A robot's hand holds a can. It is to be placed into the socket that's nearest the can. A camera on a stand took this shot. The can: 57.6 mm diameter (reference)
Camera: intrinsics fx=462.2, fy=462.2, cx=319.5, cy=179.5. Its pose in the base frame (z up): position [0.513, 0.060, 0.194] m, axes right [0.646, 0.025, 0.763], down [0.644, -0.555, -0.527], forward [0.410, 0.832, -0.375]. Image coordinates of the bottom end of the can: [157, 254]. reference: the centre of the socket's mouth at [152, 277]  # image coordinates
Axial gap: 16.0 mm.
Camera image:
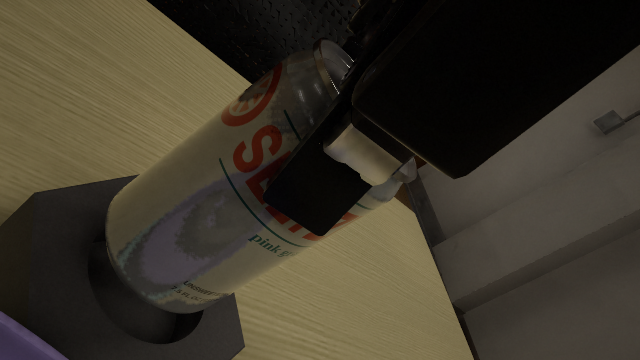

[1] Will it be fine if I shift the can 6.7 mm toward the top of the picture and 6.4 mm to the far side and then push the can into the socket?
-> Not yet. That move goes the wrong way. Shift the can 6.7 mm toward the bottom of the picture and 6.4 mm to the far side. Then slide it straight in.
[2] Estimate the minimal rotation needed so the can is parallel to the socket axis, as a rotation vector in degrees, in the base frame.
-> [0, -2, 0]
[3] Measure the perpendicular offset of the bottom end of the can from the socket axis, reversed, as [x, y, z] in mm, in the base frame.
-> [8.6, 3.4, 0.0]
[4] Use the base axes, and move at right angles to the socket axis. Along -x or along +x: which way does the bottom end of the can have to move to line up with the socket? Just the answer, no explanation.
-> +x
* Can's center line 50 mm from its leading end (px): [246, 193]
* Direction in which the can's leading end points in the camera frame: [-0.78, 0.51, 0.37]
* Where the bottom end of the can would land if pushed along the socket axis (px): [133, 272]
